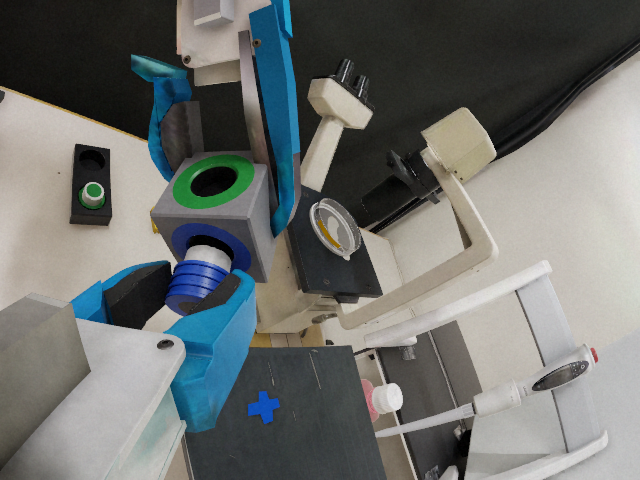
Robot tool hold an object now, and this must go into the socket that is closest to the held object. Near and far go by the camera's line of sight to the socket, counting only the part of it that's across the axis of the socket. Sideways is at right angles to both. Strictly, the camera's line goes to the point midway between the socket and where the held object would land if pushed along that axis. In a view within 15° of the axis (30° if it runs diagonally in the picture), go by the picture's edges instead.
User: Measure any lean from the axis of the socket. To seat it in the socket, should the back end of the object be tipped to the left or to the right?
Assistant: left
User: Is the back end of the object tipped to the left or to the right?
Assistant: right
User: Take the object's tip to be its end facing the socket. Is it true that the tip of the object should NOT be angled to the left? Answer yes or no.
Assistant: yes
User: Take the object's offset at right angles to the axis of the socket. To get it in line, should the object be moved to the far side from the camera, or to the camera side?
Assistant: To the camera side, 3.9 mm.
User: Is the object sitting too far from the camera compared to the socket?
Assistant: Yes
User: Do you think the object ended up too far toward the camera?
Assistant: No
